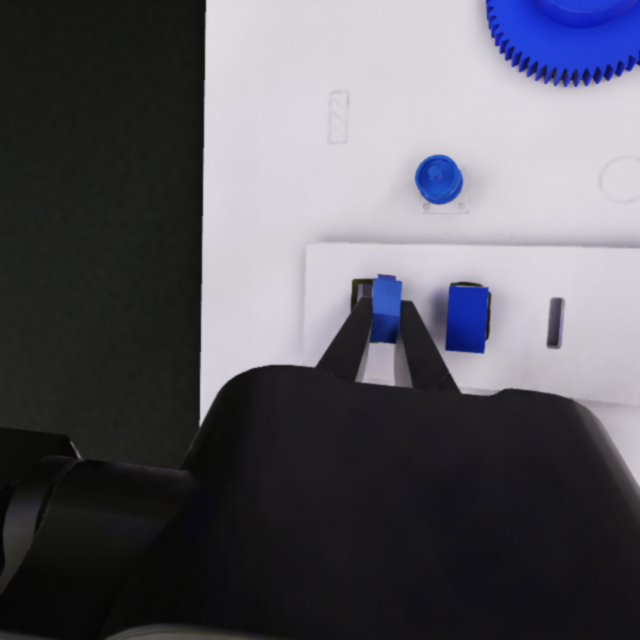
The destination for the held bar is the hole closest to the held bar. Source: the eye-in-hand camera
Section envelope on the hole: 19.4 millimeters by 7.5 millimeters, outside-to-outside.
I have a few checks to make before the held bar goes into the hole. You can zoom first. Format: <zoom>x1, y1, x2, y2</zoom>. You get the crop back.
<zoom>310, 200, 460, 350</zoom>
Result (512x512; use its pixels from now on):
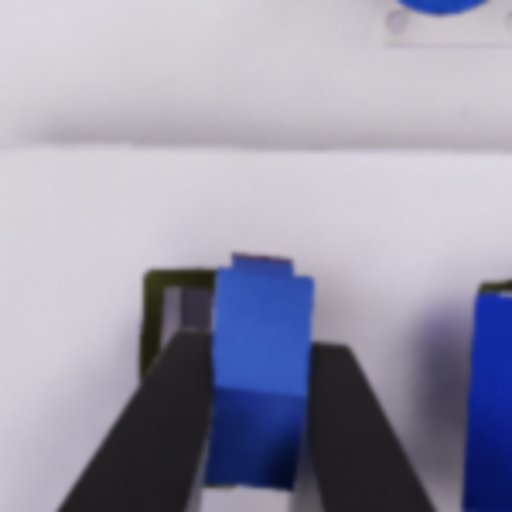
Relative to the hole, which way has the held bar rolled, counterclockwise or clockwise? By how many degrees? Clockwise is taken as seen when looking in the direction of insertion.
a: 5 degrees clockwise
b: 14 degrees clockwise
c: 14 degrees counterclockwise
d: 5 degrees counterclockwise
a
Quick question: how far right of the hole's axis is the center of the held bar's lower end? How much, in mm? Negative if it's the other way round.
7.7
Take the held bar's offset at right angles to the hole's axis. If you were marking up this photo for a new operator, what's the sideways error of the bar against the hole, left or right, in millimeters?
Right, 7.7 mm
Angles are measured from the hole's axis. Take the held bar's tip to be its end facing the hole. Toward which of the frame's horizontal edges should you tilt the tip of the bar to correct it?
Toward the bottom edge
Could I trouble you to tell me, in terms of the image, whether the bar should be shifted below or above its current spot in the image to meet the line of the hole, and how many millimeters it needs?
Below, 4.6 mm
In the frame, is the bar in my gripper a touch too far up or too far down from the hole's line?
up
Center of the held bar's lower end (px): (253, 336)
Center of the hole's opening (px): (191, 376)
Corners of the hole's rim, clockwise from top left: (161, 285), (229, 288), (220, 467), (153, 462)
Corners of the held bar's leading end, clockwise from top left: (231, 252), (293, 257), (274, 416), (215, 411)
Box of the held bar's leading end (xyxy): [215, 252, 293, 416]
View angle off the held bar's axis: 21 degrees
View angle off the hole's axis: 14 degrees
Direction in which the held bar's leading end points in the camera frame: [0.11, -0.39, 0.91]
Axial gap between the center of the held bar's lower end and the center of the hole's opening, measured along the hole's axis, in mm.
Unclear from nearly end-on: about 0 to 10 mm. A look from the side would settle it.
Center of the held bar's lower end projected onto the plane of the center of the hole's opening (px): (260, 335)
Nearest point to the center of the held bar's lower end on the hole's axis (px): (182, 378)
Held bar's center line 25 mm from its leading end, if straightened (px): (198, 345)
